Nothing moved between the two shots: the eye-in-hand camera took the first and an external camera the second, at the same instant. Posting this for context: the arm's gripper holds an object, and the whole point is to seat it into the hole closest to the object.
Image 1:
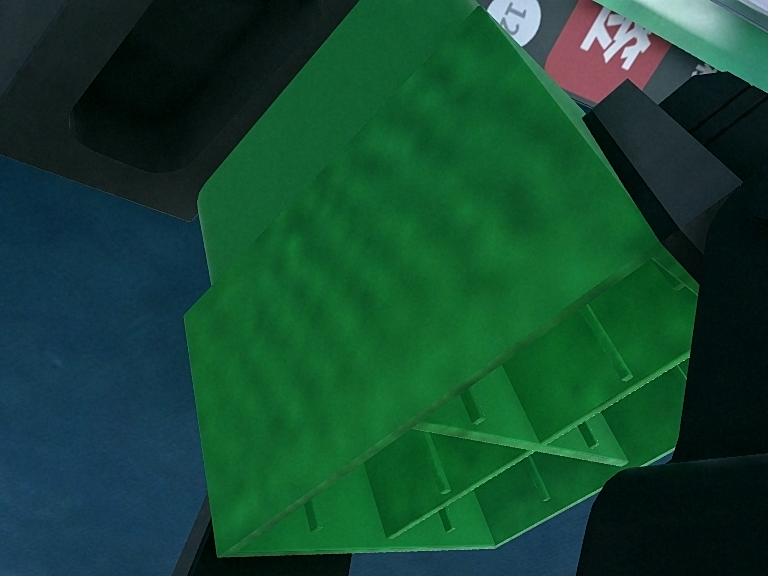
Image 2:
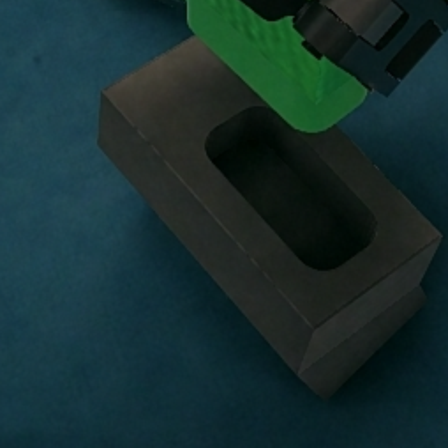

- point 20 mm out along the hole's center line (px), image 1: (210, 135)
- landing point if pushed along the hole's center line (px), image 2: (259, 122)
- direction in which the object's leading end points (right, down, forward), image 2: [-0.03, 0.51, 0.86]
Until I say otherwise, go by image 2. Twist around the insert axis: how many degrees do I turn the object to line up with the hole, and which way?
2°, clockwise
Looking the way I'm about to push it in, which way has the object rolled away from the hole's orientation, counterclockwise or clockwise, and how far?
Counterclockwise, 2°.
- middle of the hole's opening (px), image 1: (193, 69)
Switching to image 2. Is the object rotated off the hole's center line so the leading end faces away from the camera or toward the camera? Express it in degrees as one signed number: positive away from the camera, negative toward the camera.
2
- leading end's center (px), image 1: (343, 131)
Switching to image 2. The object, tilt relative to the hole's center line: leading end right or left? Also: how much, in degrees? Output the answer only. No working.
5° right
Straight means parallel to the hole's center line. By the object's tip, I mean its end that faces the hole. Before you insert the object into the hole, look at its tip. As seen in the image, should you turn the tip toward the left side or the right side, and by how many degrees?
The left side, 5 degrees
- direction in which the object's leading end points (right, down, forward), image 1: [-0.29, -0.76, 0.58]
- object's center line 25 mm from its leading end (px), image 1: (386, 235)
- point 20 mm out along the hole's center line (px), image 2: (300, 151)
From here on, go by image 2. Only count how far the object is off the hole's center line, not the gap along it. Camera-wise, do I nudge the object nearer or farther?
nearer
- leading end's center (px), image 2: (275, 52)
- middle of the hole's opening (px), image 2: (290, 185)
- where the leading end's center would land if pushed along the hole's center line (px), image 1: (292, 5)
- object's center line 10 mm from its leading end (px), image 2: (277, 32)
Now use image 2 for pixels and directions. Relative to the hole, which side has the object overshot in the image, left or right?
Left
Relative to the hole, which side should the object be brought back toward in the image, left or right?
Right
